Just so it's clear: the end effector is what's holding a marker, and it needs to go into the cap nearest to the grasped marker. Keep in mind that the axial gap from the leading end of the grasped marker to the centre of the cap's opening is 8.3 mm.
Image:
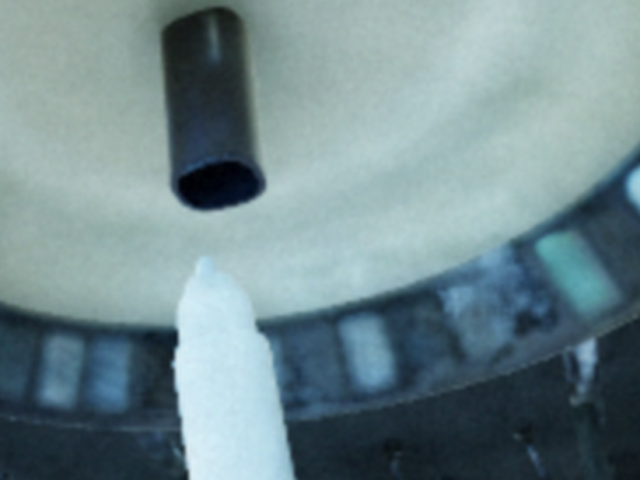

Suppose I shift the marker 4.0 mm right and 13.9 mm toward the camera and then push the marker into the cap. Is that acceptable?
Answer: Not yet. Swing the marker's tail end 3.4° left and 12.2° away from the camera, pivoting on its leading end. Then make that move, and slide it straight in.
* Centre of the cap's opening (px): (218, 185)
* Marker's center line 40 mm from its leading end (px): (232, 425)
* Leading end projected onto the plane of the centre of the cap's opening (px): (201, 224)
